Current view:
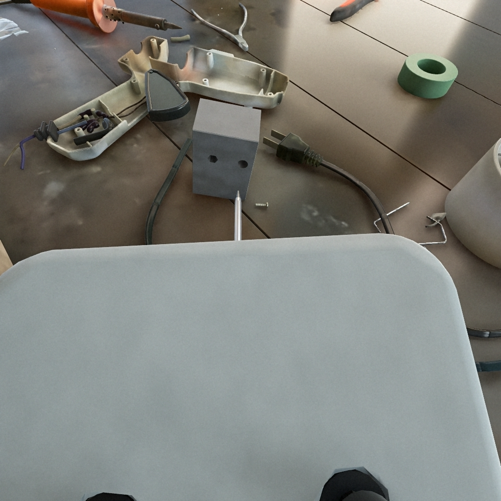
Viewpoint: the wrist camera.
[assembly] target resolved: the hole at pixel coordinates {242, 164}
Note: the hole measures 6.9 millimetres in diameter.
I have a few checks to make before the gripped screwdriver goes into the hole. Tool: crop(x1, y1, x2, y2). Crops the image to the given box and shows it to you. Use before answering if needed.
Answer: crop(190, 150, 290, 250)
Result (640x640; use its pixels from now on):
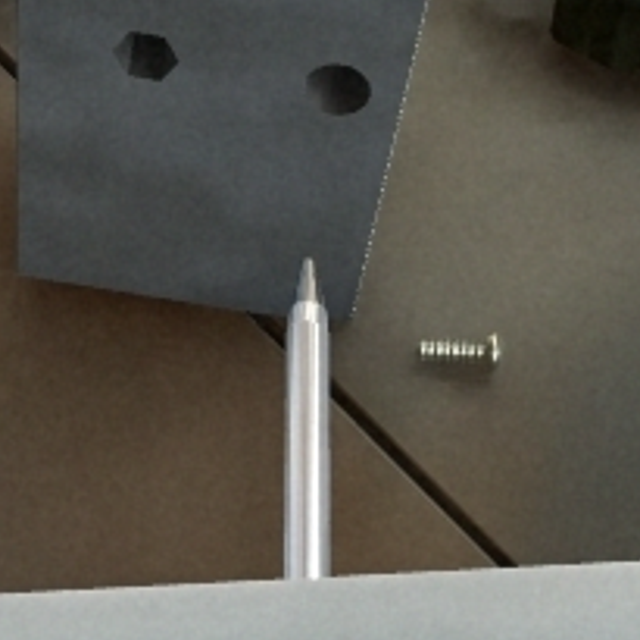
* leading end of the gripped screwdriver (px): (307, 260)
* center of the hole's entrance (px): (337, 90)
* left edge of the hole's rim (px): (303, 85)
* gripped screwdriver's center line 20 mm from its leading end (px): (308, 419)
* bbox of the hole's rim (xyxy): [303, 64, 371, 115]
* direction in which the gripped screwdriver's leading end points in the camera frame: [-0.02, -0.87, 0.49]
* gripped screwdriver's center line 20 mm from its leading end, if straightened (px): (290, 416)
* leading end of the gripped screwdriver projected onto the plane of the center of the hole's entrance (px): (319, 157)
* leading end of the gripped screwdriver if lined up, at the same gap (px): (326, 195)

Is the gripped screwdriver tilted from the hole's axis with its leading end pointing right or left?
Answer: left

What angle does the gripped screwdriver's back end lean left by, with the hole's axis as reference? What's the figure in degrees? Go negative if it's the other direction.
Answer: -5

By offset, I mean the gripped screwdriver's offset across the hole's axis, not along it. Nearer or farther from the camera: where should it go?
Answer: nearer
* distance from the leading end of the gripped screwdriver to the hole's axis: 0.98 cm
